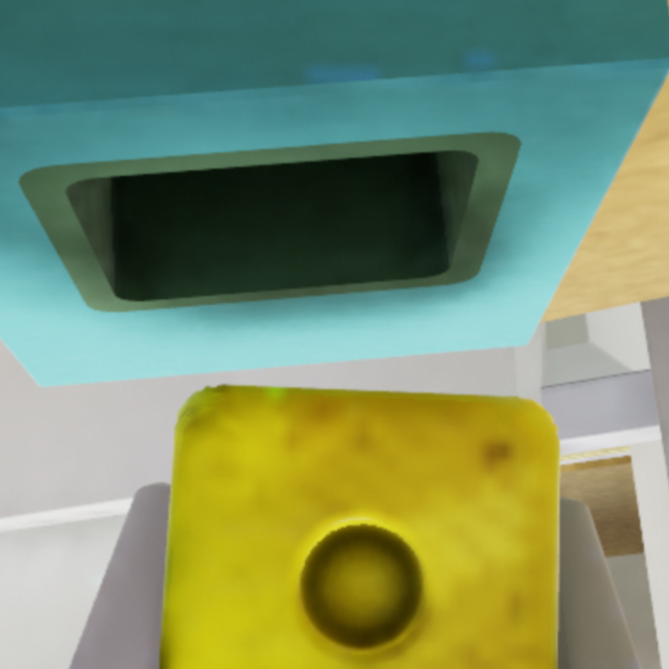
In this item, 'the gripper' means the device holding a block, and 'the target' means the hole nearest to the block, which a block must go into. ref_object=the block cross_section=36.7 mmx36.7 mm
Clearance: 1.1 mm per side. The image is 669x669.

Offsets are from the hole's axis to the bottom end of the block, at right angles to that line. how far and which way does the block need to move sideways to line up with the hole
7.6 mm left
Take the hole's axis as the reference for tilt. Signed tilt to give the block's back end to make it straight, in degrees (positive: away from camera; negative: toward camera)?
-6°
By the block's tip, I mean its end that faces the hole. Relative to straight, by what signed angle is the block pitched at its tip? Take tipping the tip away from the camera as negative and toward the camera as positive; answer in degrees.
+6°
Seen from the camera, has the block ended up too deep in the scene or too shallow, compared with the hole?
Too deep
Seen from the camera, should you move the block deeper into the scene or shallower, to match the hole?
Shallower
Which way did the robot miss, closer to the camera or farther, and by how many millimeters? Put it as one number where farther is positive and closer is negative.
+7.6 mm
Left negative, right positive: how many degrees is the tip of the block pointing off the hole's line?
8°
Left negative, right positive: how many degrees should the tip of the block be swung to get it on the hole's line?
-8°
